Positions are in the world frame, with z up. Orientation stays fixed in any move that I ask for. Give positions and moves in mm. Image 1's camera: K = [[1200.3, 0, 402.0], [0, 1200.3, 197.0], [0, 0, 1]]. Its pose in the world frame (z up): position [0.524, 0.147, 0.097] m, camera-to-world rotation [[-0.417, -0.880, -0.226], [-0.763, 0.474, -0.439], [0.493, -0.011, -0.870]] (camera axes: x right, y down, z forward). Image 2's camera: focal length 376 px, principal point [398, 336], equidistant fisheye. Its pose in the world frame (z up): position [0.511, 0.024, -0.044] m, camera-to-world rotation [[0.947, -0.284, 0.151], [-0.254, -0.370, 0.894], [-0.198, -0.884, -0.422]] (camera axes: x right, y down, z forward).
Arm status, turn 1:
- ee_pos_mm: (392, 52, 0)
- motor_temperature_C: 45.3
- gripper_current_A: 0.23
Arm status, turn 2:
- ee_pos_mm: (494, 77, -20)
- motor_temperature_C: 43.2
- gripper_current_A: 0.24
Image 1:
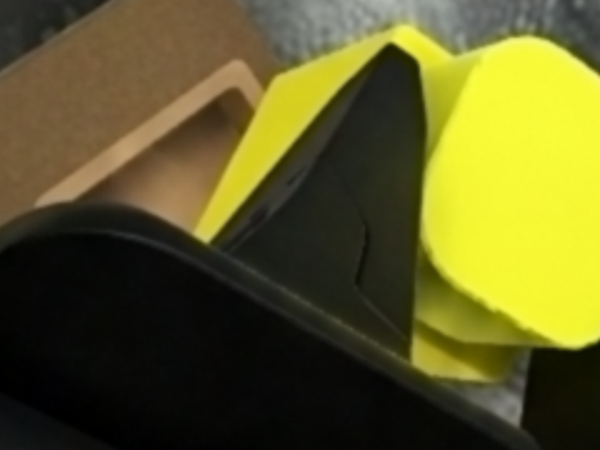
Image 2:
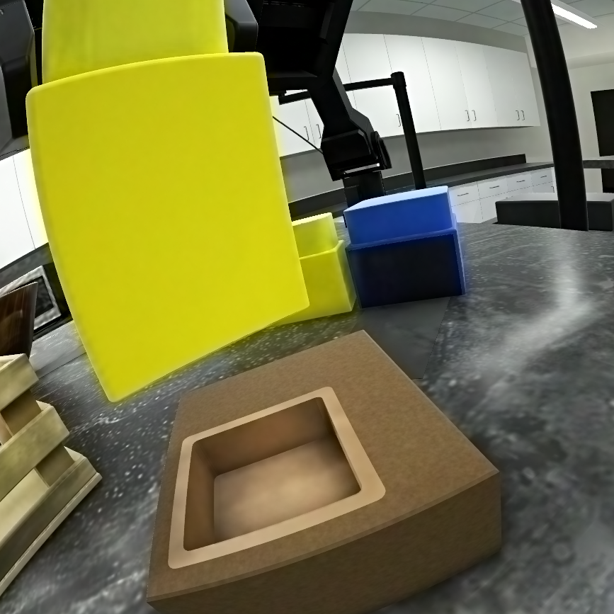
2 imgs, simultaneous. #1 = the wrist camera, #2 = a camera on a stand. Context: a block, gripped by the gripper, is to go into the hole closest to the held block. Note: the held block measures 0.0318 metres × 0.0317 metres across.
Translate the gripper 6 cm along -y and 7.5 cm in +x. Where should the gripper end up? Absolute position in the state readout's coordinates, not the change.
(569, 17, -20)
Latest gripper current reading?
0.24 A
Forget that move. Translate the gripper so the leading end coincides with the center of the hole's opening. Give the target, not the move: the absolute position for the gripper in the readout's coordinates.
(494, 81, -54)
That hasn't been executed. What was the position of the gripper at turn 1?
(392, 52, 0)
